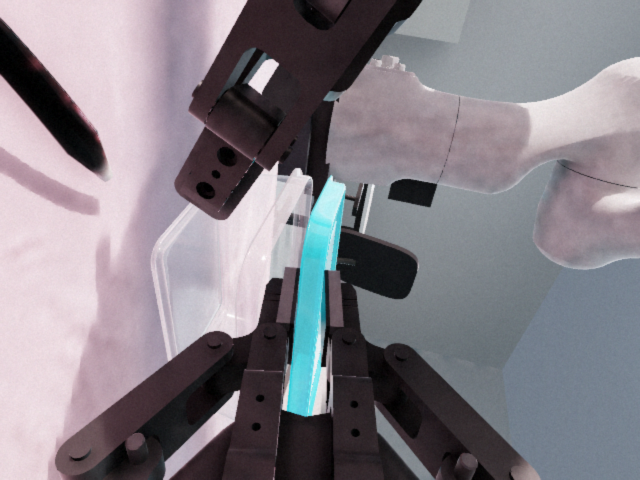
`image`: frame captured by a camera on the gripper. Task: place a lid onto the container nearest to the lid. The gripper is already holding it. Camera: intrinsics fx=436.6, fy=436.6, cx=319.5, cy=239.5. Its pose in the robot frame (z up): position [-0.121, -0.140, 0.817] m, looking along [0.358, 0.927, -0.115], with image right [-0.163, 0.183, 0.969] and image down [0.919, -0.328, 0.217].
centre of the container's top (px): (284, 305)
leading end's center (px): (308, 309)
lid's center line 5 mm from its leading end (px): (316, 311)
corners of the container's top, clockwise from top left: (315, 163), (298, 320), (253, 444), (256, 276)
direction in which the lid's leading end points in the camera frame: [-0.99, -0.14, 0.09]
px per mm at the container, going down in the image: 1.8

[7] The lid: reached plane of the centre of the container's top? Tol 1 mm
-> no
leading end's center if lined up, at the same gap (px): (306, 310)
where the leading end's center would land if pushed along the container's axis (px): (286, 304)

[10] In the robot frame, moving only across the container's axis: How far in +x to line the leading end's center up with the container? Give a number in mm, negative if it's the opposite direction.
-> -3.7

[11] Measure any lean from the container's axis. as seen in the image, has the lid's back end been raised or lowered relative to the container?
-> it's been raised.

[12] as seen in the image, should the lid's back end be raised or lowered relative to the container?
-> it should be lowered.

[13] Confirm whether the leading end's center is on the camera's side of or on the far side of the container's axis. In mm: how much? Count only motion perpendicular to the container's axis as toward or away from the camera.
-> Can't tell exactly from this view: somewhere between 3.0 mm to the camera's side and 13.0 mm to the far side. I'd look again from closer, or from another side.

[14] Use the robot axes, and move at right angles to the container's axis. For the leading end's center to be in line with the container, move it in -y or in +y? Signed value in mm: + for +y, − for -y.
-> -7.9

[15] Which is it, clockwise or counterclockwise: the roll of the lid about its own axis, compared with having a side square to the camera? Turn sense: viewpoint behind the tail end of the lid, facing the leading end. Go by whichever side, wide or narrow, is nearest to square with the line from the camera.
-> counterclockwise

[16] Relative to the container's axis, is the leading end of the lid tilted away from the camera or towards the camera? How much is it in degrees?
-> towards, 1.0°

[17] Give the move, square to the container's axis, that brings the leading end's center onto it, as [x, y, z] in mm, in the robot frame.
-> [-3.7, -7.9, 0.0]

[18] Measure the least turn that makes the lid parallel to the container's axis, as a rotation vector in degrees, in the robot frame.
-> [3, 3, 0]

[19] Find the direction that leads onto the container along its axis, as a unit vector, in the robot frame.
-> [0.00, 0.00, -1.00]

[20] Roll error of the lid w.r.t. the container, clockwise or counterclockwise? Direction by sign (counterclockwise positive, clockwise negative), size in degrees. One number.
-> -15.9
